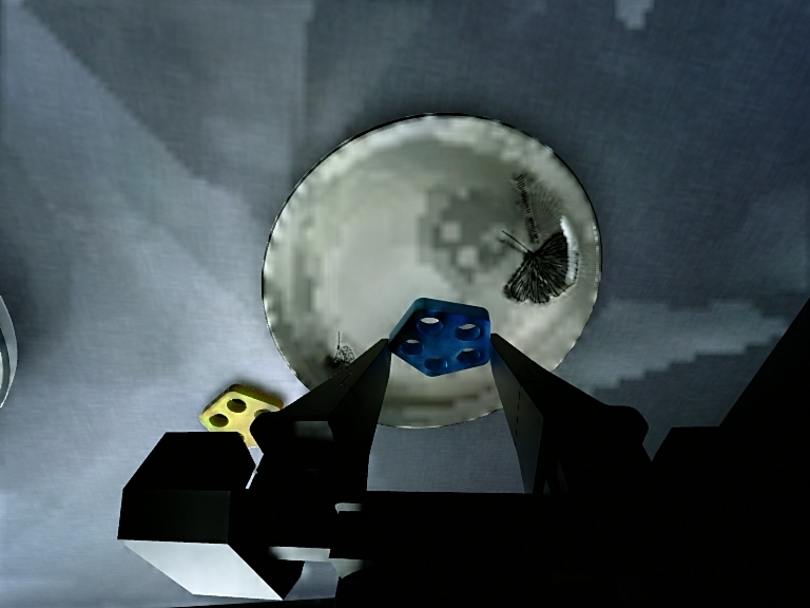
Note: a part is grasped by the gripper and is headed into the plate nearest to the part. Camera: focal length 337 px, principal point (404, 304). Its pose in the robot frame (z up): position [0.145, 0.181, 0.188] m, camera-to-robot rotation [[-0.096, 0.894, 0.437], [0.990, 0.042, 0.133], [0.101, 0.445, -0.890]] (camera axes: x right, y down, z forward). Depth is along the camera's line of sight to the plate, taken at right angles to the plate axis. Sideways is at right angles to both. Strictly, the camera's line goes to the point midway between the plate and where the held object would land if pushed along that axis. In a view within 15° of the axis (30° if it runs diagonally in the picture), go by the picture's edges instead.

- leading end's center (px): (441, 333)
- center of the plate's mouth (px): (437, 306)
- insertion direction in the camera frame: [-0.10, -0.45, 0.89]
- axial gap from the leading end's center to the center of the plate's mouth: 10.2 mm
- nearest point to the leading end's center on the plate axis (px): (441, 315)
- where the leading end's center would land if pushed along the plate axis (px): (437, 324)
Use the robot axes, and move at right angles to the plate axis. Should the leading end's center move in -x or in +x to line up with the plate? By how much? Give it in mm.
-x, 10.8 mm
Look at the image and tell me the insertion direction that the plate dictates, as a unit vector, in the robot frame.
[0.00, 0.00, -1.00]
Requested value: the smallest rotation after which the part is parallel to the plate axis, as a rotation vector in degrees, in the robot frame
[-7, -18, 0]
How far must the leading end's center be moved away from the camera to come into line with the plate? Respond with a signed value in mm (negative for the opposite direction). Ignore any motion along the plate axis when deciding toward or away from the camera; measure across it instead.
-10.4
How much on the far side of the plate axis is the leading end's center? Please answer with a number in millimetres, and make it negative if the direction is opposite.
10.4
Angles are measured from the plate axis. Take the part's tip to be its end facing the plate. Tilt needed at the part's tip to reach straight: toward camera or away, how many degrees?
Away, 13°
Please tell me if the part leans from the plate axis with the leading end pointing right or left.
right
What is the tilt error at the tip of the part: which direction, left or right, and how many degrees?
Right, 14°
